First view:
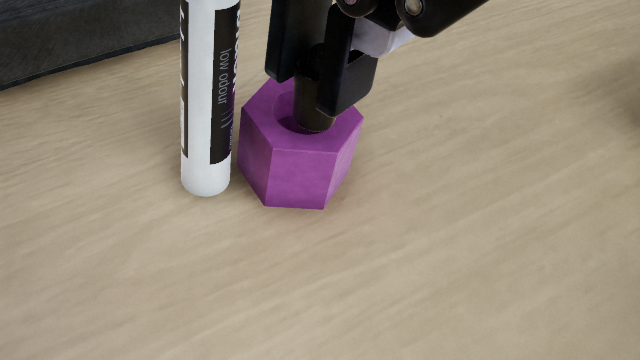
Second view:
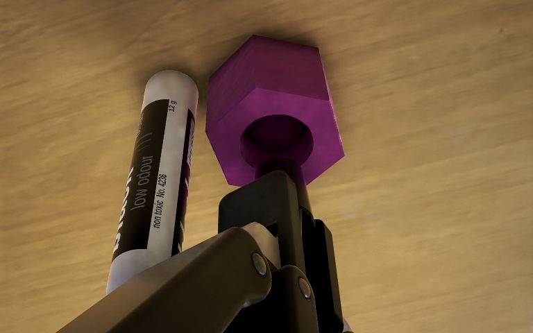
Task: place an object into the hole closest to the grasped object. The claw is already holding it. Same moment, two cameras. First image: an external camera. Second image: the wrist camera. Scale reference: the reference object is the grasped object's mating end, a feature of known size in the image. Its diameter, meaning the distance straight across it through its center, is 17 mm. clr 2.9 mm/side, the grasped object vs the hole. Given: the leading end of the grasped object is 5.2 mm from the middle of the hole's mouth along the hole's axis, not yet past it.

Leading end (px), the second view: (279, 175)
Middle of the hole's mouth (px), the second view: (276, 145)
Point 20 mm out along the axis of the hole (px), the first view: (312, 68)
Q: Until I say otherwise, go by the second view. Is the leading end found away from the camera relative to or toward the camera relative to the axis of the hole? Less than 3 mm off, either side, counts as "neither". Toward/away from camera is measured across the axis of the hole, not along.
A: Away
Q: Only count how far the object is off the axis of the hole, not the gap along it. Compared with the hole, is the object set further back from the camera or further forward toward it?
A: Further back
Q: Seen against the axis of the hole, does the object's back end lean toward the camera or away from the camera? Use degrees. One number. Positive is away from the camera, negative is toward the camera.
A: 0.2
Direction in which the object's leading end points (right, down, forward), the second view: [-0.03, -0.64, 0.77]
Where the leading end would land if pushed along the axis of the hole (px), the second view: (278, 164)
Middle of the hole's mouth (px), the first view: (303, 111)
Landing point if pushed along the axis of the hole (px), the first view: (311, 126)
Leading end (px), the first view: (313, 116)
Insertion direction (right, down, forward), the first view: [-0.16, 0.64, 0.75]
